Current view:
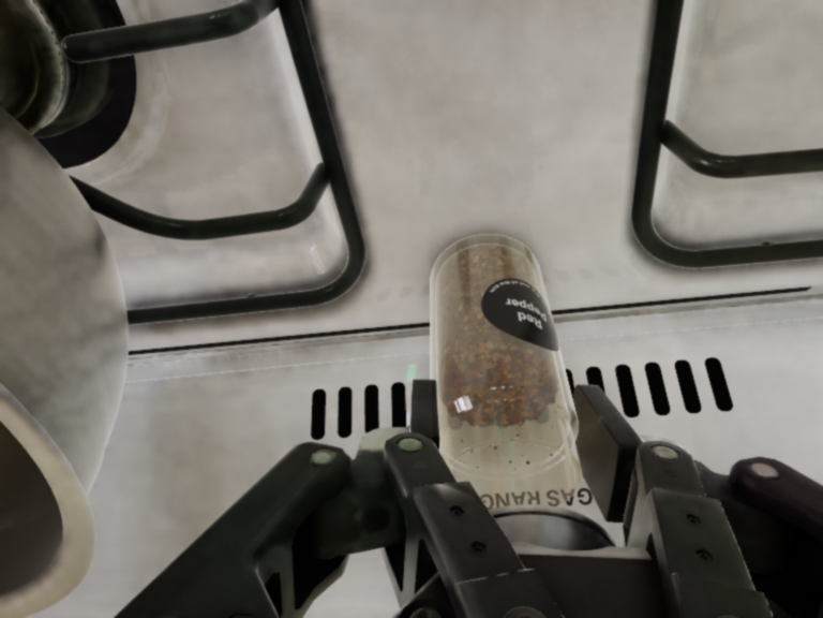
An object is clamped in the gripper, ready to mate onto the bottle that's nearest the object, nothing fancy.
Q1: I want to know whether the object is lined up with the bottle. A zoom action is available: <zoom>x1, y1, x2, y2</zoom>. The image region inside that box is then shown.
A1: <zoom>370, 348, 640, 618</zoom>
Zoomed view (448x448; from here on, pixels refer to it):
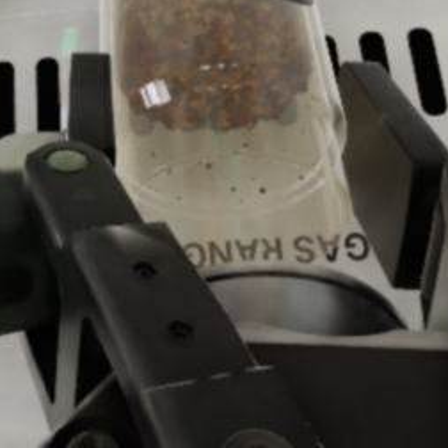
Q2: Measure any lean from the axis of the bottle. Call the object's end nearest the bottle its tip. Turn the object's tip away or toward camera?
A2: toward
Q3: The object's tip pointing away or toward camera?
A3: away
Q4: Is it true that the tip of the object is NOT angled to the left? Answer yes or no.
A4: no
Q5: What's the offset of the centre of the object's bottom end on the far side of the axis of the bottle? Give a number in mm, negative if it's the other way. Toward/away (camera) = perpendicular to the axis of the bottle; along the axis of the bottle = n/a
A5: 0.0
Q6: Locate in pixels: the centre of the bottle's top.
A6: (231, 223)
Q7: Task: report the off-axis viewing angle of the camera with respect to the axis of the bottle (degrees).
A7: 58 deg
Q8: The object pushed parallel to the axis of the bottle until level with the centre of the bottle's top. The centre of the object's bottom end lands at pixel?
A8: (233, 223)
